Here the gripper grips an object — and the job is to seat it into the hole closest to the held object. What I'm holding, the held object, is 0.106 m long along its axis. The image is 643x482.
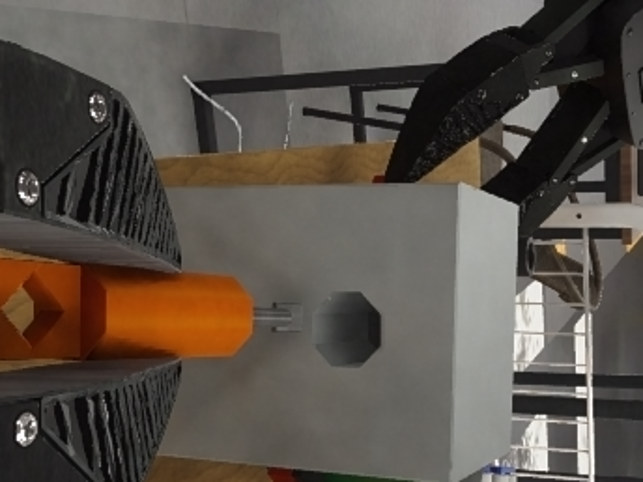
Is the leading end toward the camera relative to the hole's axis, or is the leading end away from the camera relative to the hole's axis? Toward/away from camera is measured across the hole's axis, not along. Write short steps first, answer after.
Leading end at (300, 318), hole at (346, 329)
Gap along the axis ≈ 5.2 mm
Pushed straight in, it lands at (309, 318)
Its miss has a component of 36.4 px away from the camera
Scale that way ≈ 3.21 px/mm
Offset = 36.4 / 3.21 = 11.3 mm
Answer: away
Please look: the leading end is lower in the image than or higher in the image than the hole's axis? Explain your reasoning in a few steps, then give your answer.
Leading end at (300, 318), hole at (346, 329)
Gap along the axis ≈ 5.2 mm
Pushed straight in, it lands at (309, 318)
Its miss has a component of 13.1 px up in the image
Scale that way ≈ 3.56 px/mm
Offset = 13.1 / 3.56 = 3.7 mm
Answer: higher
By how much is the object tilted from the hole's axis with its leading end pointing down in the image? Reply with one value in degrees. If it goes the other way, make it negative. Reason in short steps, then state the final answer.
Leading end at (300, 318)
50 mm back along its center line: (182, 314)
If it were straight, that would be at (195, 320)
The difference has a component of 6.7 px up in the image
At about 4.4 px/mm, that's 6.7 / 4.4 = 1.5 mm
Its back end leans asin(1.5 / 50) = 2° that way, so its leading end points down in the image
Answer: 2
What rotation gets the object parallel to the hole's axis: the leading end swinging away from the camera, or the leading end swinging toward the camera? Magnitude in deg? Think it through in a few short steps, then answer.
If it were straight, the object would be seen about 28° from end-on
It's seen about 32° from end-on
Its back end leans 32 - 28 = 4° away from the camera, so its leading end points toward the camera
Answer: away, 4°
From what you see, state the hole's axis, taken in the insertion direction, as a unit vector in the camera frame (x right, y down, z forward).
[0.34, -0.04, 0.94]
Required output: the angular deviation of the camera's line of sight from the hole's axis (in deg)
25°
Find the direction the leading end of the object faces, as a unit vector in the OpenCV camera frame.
[0.41, -0.01, 0.91]
